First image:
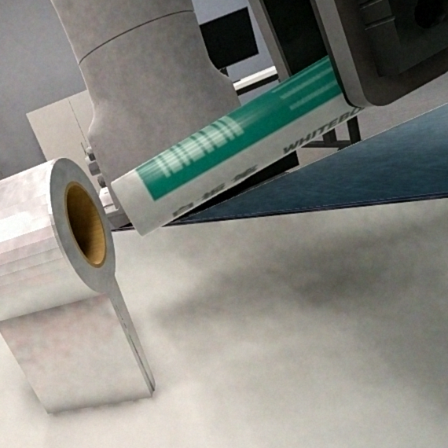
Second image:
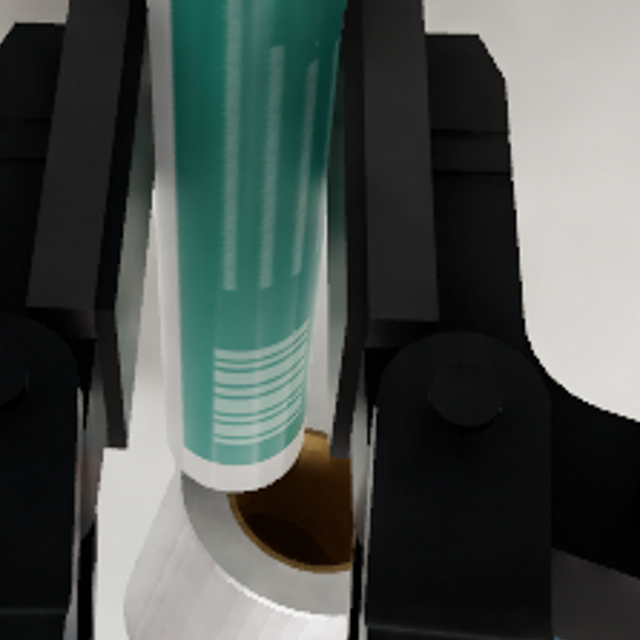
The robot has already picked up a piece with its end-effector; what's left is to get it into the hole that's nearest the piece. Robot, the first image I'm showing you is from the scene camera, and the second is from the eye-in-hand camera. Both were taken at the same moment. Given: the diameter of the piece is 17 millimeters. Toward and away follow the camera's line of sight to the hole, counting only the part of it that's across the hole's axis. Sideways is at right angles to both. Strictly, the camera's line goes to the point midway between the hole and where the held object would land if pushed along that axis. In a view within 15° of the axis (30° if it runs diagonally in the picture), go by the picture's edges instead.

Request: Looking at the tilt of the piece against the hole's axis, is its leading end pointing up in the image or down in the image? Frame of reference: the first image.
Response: Down
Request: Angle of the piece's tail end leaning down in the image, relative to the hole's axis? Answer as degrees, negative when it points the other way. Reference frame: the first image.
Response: -12
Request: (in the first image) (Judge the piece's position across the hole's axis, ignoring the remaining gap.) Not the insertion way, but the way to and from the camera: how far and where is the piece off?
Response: 12 mm too far from the camera
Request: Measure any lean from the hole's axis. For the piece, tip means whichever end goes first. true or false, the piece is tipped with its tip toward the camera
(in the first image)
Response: true
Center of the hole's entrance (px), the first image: (87, 224)
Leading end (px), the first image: (125, 210)
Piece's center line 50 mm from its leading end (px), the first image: (293, 113)
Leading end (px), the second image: (234, 430)
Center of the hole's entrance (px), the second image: (309, 497)
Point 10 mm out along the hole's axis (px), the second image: (333, 454)
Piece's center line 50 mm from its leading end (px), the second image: (241, 195)
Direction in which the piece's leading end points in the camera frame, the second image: [0.03, 0.51, 0.86]
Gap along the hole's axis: 7 mm
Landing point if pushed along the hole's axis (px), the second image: (220, 462)
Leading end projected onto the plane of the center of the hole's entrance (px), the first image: (102, 218)
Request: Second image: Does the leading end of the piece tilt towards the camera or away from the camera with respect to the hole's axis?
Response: Away
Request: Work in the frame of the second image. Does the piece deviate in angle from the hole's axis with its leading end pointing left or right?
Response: Right
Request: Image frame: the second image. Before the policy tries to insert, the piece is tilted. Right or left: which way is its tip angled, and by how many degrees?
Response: Right, 10 degrees
